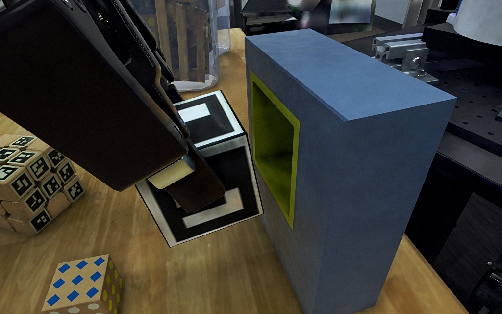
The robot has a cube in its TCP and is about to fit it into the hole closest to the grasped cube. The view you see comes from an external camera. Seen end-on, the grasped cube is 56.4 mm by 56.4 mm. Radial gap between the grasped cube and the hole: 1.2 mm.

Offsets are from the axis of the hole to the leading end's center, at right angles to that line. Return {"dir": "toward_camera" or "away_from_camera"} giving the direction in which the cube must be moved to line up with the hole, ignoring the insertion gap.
{"dir": "toward_camera"}
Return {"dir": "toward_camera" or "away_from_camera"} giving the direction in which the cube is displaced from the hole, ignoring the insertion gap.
{"dir": "away_from_camera"}
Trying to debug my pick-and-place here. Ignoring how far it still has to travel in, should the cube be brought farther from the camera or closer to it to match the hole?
Closer
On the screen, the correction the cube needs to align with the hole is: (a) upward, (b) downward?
(b) downward
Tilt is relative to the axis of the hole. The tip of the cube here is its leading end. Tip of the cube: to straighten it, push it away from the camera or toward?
Away
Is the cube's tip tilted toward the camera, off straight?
Yes.
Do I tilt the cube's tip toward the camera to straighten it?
No.
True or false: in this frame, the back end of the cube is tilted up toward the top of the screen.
False
